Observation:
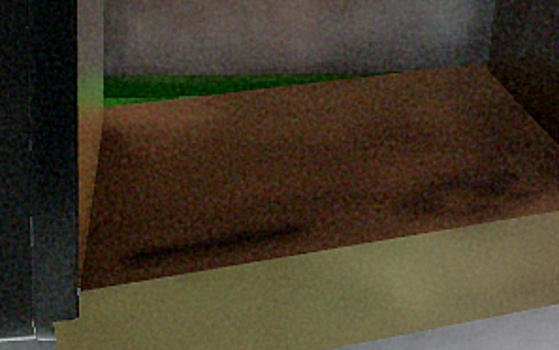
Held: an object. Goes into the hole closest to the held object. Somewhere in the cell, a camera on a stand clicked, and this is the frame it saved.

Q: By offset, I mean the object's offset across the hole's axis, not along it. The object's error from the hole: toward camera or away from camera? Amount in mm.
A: Toward camera, 1 mm.

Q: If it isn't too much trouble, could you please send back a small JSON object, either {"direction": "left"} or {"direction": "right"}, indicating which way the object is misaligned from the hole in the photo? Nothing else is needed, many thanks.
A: {"direction": "right"}

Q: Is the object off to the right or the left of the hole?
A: It's off to the right.

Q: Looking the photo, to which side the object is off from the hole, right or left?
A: Right

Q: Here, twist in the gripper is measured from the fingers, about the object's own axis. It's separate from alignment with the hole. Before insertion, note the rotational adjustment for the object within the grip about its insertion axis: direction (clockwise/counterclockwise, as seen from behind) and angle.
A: Clockwise, 7°

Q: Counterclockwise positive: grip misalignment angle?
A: +7°

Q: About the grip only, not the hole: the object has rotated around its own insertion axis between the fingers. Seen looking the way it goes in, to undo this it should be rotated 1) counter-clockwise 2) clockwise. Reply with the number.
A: 2

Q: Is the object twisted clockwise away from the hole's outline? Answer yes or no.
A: No
